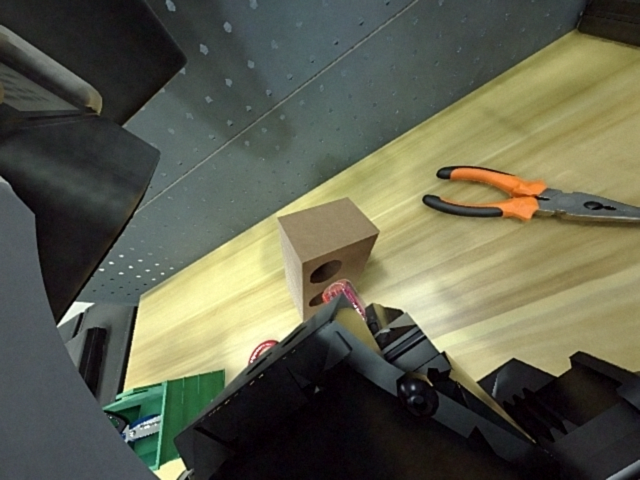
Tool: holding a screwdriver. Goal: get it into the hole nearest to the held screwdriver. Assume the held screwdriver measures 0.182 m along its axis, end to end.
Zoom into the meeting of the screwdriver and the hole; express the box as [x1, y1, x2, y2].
[270, 230, 370, 330]
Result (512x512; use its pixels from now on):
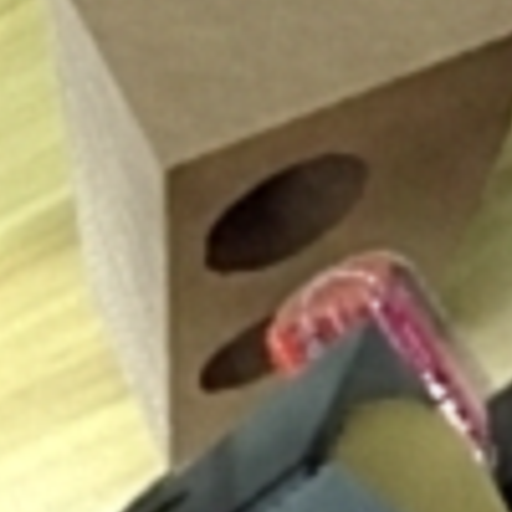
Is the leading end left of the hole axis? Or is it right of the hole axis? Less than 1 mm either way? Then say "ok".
ok
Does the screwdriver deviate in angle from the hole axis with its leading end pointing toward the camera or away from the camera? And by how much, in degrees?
0°
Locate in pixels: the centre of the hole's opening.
(288, 215)
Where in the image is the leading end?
(332, 293)
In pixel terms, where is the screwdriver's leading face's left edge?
(266, 335)
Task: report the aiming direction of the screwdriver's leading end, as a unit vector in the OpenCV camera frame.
[-0.47, -0.69, 0.56]
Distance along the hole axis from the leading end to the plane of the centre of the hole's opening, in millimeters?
12 mm
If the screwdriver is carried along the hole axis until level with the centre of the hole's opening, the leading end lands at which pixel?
(288, 221)
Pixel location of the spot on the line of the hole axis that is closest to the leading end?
(333, 287)
